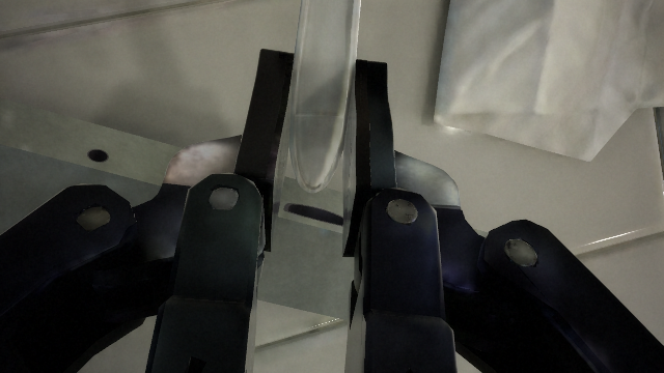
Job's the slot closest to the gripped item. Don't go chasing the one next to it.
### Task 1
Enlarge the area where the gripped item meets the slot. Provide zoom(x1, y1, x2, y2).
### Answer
zoom(200, 0, 470, 270)
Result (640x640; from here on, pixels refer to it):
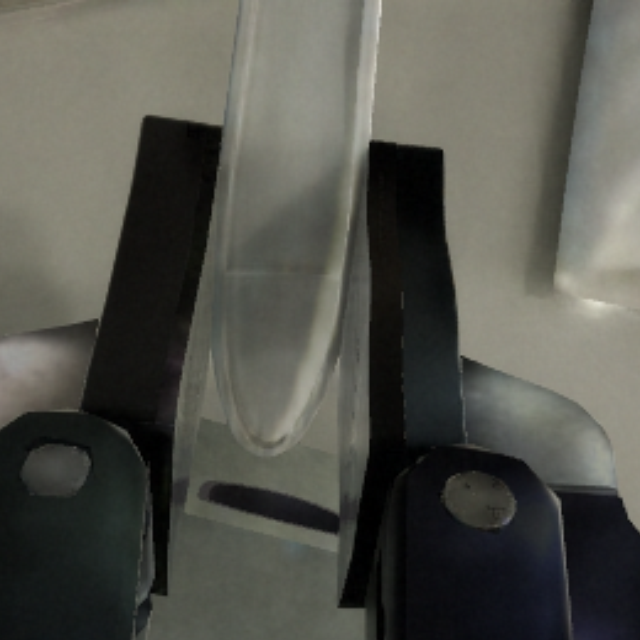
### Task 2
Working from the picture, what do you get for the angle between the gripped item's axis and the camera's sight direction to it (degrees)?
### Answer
49°
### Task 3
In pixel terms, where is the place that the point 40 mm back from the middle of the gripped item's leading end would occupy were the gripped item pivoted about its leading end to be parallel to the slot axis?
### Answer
x=416, y=115
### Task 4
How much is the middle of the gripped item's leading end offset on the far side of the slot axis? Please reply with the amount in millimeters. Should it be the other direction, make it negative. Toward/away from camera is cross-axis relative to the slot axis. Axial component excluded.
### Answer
-3
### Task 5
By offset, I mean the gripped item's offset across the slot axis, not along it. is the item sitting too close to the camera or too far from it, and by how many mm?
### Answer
too close to the camera, 3 mm
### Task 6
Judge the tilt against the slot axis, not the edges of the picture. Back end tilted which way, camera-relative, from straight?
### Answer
Toward the camera.
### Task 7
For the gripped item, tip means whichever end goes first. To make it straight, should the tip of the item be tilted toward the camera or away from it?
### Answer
The tip should be tilted 5° toward the camera.
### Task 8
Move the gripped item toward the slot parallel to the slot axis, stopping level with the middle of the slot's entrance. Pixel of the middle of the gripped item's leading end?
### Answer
x=240, y=507
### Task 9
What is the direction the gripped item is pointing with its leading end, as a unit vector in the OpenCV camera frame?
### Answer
[-0.10, 0.75, 0.65]
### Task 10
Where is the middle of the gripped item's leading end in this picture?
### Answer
x=265, y=451
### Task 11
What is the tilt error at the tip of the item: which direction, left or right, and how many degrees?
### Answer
Right, 13°
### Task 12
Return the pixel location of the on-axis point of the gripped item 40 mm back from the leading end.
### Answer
x=303, y=98
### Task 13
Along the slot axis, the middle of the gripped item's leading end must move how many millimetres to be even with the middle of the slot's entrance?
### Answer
8 mm
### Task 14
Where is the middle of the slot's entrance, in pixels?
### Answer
x=276, y=506
